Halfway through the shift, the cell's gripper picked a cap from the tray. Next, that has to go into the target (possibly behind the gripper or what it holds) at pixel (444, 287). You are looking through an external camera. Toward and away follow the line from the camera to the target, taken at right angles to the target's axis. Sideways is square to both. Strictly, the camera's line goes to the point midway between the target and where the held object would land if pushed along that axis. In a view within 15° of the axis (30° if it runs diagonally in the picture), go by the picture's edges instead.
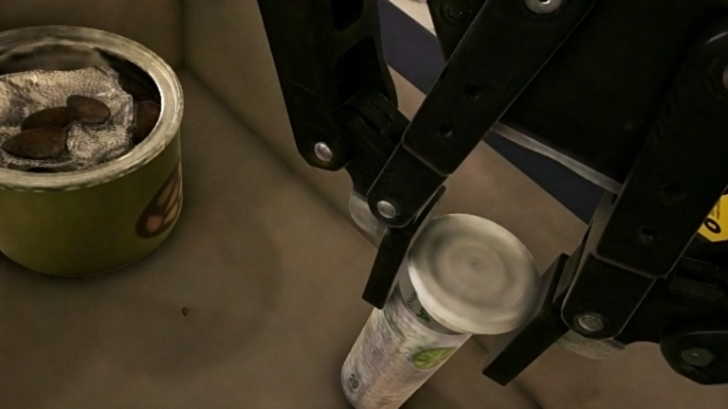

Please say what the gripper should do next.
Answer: Swing the cap's tail end 4° right, pivoting on its lower end. Shift the cap 0.0041 m left and 0.0038 m away from the camera. Then guide it straight in.
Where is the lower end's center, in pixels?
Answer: (462, 287)
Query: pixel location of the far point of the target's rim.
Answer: (466, 258)
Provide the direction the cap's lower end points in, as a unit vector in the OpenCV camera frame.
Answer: [-0.18, 0.64, 0.74]
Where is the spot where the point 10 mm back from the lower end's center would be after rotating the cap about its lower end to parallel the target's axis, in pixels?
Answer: (477, 268)
